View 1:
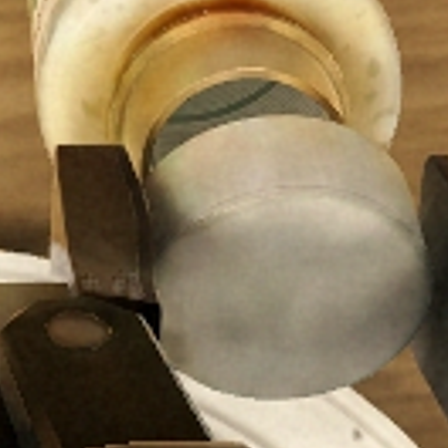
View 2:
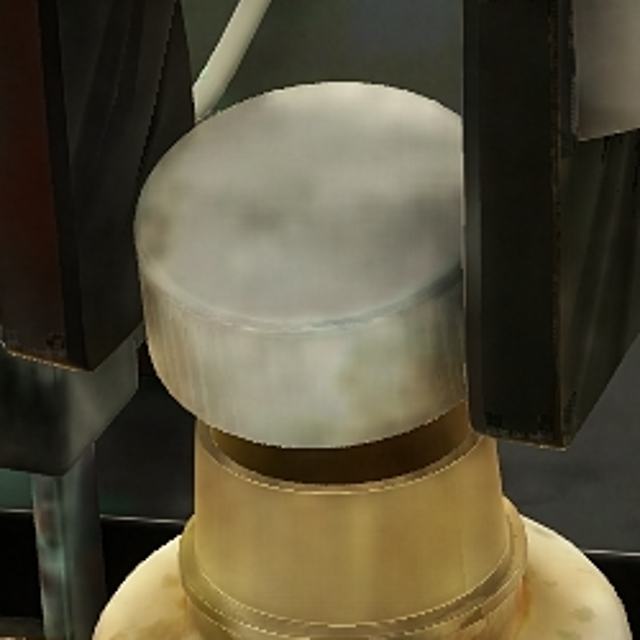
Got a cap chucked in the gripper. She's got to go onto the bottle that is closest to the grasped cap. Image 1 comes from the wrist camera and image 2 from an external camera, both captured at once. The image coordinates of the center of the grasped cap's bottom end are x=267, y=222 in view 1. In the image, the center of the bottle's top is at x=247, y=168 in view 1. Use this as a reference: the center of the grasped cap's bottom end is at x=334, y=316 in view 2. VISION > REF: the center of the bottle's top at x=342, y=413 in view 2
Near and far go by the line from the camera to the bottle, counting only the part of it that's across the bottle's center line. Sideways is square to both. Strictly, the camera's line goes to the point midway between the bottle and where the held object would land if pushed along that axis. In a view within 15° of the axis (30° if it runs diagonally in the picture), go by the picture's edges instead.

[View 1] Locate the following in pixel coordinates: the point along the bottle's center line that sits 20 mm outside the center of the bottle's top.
x=281, y=256
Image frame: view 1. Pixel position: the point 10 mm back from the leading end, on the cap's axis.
x=286, y=293
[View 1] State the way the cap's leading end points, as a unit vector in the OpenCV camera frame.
[0.00, -0.50, 0.87]
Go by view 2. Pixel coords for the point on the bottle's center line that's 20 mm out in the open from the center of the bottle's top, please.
x=326, y=175
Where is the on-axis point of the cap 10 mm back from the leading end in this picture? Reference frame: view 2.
x=317, y=216
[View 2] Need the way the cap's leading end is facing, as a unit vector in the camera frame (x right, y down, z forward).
[0.18, 0.76, 0.62]
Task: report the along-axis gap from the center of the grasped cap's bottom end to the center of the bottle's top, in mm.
9
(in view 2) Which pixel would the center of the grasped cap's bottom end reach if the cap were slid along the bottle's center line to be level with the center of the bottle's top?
x=342, y=425
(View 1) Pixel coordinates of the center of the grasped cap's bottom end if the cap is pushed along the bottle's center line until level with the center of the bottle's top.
x=252, y=183
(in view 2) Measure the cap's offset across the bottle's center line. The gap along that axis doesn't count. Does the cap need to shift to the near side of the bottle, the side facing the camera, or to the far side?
far
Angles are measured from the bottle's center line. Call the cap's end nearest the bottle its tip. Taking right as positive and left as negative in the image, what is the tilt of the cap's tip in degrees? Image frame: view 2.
4.3°
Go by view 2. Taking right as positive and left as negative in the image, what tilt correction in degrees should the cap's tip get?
-4.3°
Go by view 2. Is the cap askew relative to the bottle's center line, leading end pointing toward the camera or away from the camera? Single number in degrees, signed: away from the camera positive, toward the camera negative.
14.6
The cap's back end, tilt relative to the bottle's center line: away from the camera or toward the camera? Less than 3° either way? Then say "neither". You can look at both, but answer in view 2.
toward
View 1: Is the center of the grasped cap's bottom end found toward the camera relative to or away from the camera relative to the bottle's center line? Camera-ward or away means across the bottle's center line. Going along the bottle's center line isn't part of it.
away
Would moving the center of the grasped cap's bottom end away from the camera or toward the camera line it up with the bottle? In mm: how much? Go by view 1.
2 mm toward
